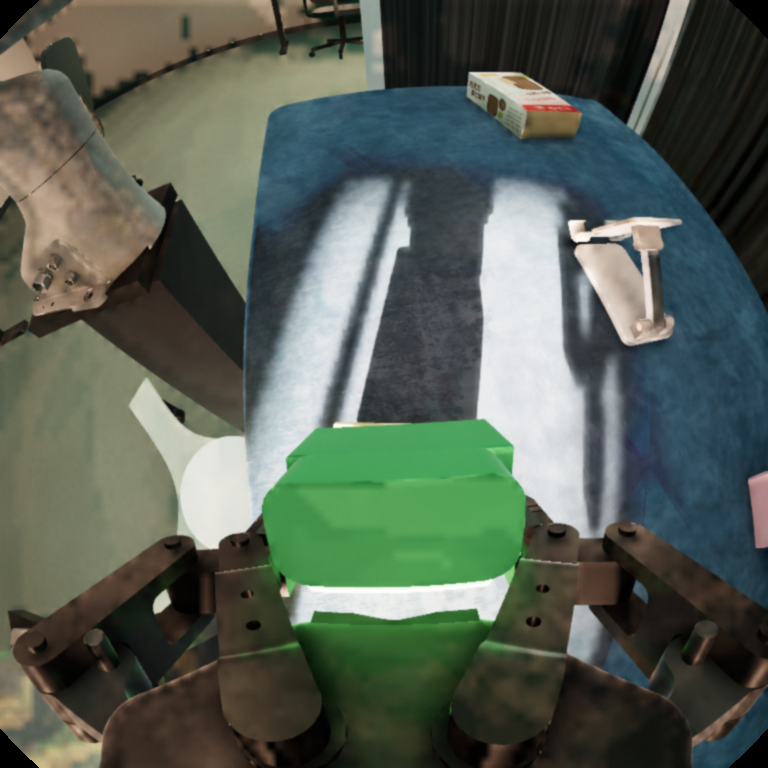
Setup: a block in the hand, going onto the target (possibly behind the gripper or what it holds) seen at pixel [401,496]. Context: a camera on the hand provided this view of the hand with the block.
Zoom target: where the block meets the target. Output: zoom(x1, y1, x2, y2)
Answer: zoom(230, 300, 550, 620)
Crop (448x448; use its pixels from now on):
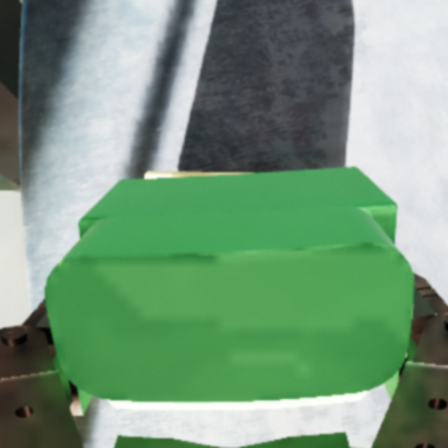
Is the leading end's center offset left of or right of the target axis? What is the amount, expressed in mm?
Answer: 0 mm
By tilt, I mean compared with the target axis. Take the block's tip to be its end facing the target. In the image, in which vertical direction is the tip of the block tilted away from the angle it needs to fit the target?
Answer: Up
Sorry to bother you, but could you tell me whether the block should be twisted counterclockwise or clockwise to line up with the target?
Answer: Clockwise
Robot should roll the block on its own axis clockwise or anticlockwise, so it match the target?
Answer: clockwise
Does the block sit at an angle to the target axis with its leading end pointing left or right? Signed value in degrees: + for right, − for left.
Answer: 1
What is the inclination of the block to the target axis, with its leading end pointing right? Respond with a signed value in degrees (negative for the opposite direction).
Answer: 1
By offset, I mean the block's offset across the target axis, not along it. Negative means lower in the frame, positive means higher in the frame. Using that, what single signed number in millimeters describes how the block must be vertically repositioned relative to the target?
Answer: +3 mm
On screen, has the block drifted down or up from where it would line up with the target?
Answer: Down
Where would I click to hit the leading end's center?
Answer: [238, 280]
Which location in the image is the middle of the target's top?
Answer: [239, 274]
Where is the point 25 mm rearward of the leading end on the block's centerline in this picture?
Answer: [237, 324]
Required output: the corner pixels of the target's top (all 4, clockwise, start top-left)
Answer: [138, 168], [344, 171], [347, 379], [126, 374]
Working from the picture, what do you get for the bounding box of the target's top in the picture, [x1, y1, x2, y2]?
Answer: [126, 168, 347, 379]
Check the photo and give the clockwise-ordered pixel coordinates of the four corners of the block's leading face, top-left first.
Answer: [107, 178], [358, 165], [353, 361], [133, 370]
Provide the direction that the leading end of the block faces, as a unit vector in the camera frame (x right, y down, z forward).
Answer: [0.05, -0.11, 0.99]
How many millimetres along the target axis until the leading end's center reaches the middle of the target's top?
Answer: Hard to tell when looking along the axis: probably 21 to 39 mm. A look from the side would help.
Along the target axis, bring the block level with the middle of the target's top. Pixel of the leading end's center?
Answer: [238, 283]
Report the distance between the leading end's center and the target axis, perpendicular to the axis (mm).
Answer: 3
